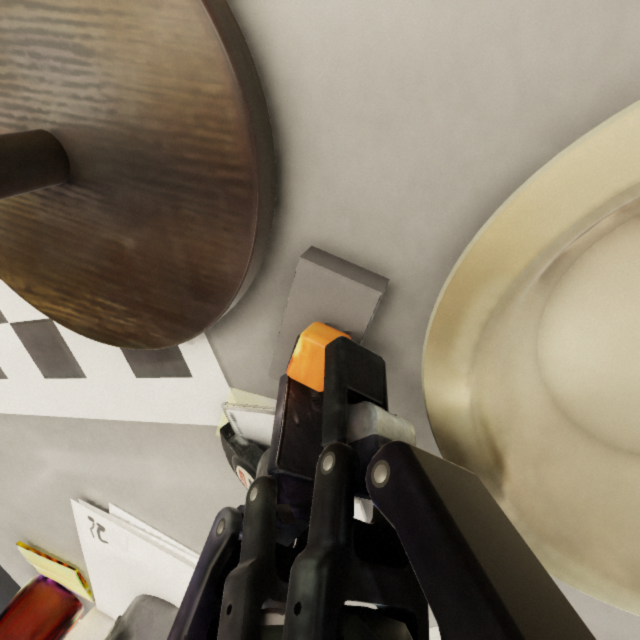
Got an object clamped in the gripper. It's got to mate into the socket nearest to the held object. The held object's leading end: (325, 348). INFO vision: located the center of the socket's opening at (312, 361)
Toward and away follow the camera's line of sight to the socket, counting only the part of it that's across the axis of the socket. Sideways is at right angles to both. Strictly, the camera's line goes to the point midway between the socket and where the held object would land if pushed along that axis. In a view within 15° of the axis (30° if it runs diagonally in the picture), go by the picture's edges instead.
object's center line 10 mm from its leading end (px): (313, 360)
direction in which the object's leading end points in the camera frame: [0.45, -0.35, 0.82]
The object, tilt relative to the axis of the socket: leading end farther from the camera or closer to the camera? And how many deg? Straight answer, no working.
farther, 4°
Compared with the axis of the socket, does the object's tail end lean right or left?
left
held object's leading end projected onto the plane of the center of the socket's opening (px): (328, 345)
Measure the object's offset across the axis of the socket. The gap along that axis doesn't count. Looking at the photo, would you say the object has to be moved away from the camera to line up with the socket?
Yes
